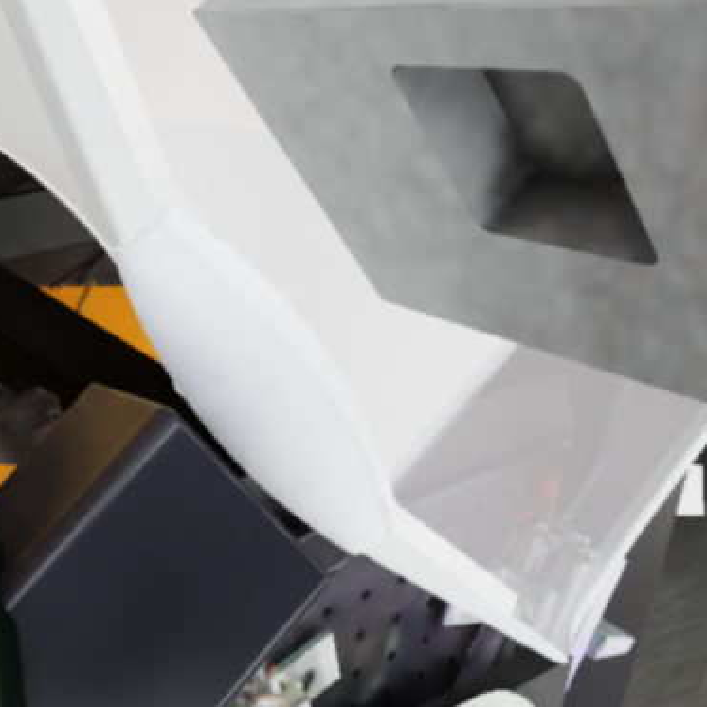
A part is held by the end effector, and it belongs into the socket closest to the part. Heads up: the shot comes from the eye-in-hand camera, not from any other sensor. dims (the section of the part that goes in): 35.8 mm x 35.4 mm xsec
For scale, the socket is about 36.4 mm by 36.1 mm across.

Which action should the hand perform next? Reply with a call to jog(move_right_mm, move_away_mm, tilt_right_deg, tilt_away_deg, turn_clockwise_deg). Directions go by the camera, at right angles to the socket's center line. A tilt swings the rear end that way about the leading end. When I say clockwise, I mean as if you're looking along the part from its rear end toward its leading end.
jog(3.3, -1.8, 0, 1, 15)
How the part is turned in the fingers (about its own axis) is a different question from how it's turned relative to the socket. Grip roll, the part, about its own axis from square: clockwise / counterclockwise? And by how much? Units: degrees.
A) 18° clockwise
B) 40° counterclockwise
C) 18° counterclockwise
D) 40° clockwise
C
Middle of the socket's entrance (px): (519, 163)
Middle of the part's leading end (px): (206, 474)
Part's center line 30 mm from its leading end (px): (65, 628)
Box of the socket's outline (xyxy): [385, 64, 663, 268]
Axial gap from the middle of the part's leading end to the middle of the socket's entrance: 66.6 mm
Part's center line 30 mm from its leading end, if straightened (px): (65, 628)
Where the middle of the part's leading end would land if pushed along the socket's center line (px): (498, 154)
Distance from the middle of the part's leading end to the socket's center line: 3.8 mm
